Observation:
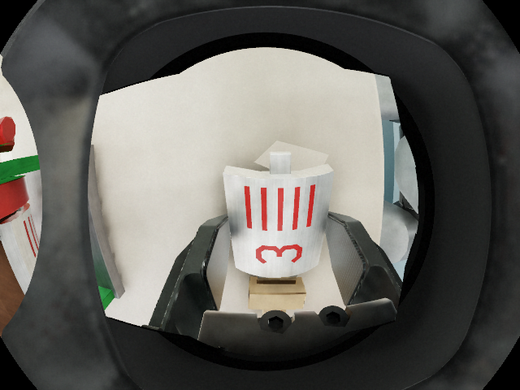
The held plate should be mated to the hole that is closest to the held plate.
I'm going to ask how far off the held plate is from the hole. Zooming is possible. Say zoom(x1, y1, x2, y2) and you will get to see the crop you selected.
zoom(200, 110, 400, 310)
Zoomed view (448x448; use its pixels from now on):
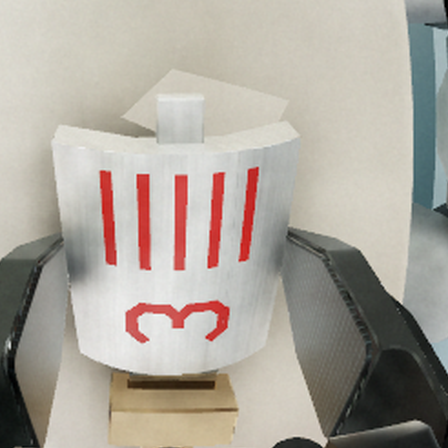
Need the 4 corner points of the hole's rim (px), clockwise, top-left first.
[128, 379], [214, 380], [216, 388], [128, 388]
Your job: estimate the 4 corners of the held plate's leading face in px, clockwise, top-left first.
[129, 372], [215, 369], [217, 378], [129, 381]
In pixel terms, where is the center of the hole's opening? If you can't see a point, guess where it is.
[172, 384]
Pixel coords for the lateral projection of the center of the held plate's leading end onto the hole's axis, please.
[172, 380]
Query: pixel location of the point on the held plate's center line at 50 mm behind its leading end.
[178, 223]
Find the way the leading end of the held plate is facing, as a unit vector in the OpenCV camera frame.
[0.03, 0.89, 0.46]
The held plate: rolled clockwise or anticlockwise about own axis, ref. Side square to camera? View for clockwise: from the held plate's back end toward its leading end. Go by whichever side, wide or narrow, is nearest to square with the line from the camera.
anticlockwise
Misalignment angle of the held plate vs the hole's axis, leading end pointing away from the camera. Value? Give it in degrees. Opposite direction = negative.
13
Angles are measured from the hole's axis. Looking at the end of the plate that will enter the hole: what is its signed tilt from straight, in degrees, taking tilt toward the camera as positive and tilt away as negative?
-13°
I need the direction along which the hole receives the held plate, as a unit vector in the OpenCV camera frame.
[-0.04, 0.97, 0.25]
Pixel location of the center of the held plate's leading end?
[173, 375]
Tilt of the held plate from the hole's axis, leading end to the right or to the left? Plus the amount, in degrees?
right, 2°
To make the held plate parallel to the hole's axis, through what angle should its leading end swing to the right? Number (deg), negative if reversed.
-2
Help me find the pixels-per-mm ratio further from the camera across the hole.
2.2
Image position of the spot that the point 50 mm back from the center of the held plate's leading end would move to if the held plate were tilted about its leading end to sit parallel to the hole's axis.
[189, 202]
